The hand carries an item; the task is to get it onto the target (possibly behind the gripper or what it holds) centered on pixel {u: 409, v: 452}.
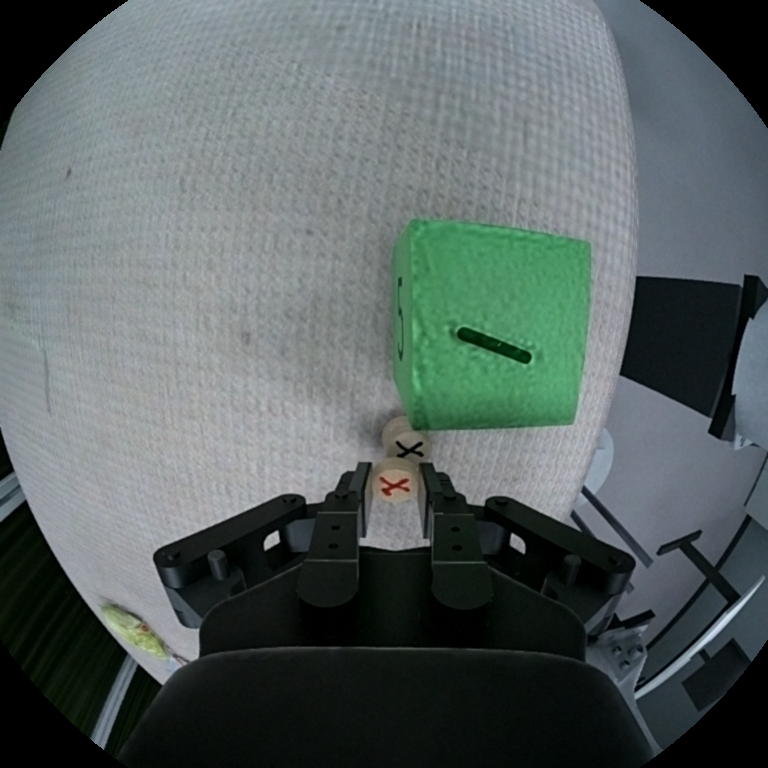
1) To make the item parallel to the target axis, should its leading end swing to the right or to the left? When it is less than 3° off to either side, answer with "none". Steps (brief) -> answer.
Leading end at [395, 473]
10 mm back along its center line: [395, 487]
If it were straight, that would be at [396, 484]
The difference has a component of 2.1 px to the left
At about 2.05 px/mm, that's 2.1 / 2.05 = 1.0 mm
Its tail end leans asin(1.0 / 10) = 6° that way, so its leading end points to the right
So: Left
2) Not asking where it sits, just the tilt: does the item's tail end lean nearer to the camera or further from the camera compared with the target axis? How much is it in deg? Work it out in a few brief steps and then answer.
Leading end at [395, 473]
10 mm back along its center line: [395, 487]
If it were straight, that would be at [396, 484]
The difference has a component of 1.9 px further from the camera
At about 1.64 px/mm, that's 1.9 / 1.64 = 1.2 mm
Its tail end leans asin(1.2 / 10) = 7° that way, so its leading end points nearer to the camera
So: Further, 7°
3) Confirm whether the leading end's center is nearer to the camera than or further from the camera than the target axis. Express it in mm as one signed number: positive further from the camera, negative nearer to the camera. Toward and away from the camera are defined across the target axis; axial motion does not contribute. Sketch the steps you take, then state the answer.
Leading end at [395, 473], target at [409, 452]
Gap along the axis ≈ 3.7 mm
Pushed straight on, it lands at [394, 470]
Its miss has a component of 14.9 px further from the camera
Scale that way ≈ 1.63 px/mm
Offset = 14.9 / 1.63 = 9.1 mm
So: 9.1
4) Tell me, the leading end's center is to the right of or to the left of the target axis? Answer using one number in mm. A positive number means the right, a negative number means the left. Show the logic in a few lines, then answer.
Leading end at [395, 473], target at [409, 452]
Gap along the axis ≈ 3.7 mm
Pushed straight on, it lands at [394, 470]
Its miss has a component of 17.8 px to the left
Scale that way ≈ 1.93 px/mm
Offset = 17.8 / 1.93 = 9.2 mm
So: -9.2
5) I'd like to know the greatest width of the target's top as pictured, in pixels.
46 px
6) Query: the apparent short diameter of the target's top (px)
39 px
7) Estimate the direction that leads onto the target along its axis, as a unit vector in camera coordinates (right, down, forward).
[-0.04, -0.29, 0.96]
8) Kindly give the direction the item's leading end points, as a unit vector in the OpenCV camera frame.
[0.04, -0.42, 0.91]
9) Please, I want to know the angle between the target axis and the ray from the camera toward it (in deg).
30°
